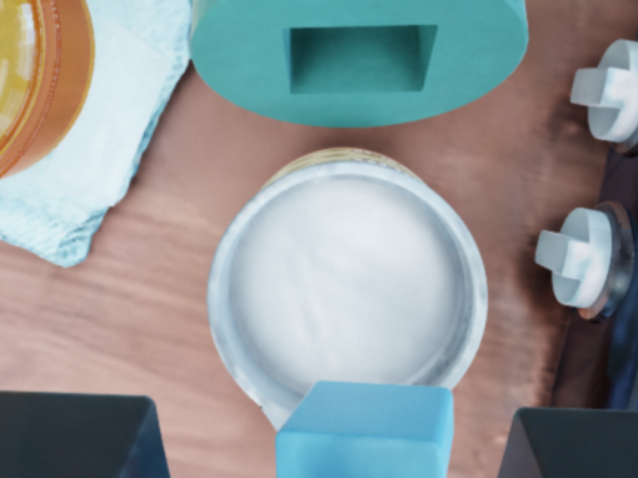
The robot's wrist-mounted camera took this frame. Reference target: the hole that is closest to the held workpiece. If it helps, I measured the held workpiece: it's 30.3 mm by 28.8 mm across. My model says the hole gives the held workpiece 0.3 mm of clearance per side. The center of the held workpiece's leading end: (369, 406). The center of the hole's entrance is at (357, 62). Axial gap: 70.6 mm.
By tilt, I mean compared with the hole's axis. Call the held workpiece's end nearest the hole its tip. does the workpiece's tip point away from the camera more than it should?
no
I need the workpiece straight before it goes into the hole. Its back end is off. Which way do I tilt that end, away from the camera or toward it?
Toward the camera.
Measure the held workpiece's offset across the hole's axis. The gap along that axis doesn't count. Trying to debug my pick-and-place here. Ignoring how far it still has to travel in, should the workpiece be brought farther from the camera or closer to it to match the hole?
Closer
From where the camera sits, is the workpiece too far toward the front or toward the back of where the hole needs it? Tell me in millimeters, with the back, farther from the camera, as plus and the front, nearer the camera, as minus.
+9.7 mm
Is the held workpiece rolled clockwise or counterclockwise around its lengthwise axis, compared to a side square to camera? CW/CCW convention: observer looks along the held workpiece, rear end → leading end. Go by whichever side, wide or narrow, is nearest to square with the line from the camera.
counterclockwise
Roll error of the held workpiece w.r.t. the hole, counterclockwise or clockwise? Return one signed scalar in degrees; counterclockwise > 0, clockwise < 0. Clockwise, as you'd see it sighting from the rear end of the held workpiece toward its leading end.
13
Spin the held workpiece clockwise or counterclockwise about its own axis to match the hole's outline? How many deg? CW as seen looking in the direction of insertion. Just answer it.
clockwise, 13°
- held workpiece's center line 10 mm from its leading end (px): (370, 456)
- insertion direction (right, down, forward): [-0.01, -0.94, 0.34]
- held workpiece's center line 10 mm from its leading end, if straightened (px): (371, 461)
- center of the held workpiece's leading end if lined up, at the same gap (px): (370, 404)
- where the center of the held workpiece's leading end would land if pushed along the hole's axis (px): (358, 82)
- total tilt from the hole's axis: 23°
